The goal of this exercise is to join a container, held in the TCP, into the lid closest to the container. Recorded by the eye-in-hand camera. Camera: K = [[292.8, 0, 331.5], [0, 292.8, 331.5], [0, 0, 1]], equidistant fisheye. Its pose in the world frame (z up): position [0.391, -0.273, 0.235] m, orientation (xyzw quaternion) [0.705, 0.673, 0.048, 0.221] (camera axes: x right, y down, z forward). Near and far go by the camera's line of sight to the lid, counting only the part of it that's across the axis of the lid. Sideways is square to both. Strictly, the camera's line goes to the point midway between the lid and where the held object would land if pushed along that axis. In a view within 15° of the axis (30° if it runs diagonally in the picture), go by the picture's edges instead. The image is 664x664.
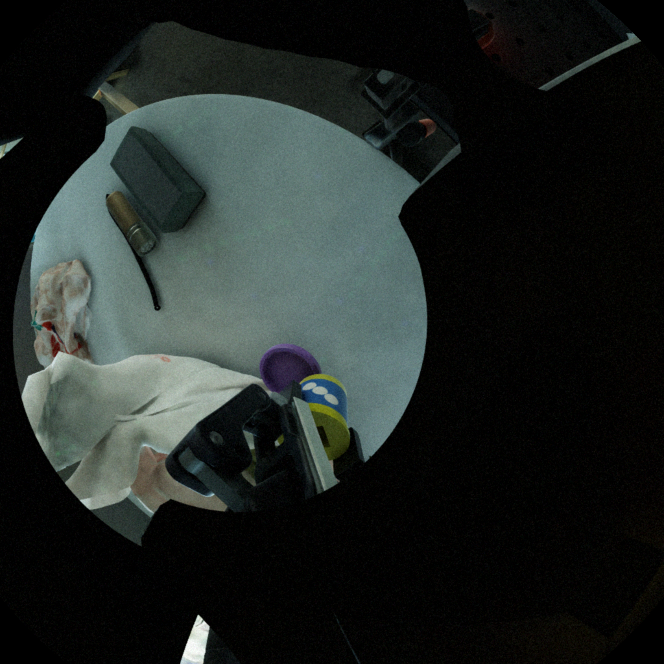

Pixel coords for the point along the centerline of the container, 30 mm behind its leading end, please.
(316, 419)
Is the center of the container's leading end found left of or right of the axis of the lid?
Right
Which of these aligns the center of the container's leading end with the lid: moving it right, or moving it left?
Left
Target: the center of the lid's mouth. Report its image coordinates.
(288, 376)
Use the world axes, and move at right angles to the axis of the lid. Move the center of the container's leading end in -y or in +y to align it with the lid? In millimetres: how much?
-y, 27.5 mm
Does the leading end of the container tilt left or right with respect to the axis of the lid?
Left
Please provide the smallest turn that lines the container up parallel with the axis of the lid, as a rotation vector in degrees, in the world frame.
[8, -3, 0]
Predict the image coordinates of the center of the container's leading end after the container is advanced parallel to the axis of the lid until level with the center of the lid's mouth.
(323, 390)
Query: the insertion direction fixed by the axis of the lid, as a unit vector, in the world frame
[0.00, 0.00, -1.00]
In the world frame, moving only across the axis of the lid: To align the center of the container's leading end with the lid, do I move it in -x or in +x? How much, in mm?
-x, 11.3 mm
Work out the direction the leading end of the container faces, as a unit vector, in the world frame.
[-0.05, -0.14, -0.99]
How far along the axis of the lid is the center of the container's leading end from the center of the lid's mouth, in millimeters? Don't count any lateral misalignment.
4.9 mm
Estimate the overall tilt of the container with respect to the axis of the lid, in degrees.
8 degrees
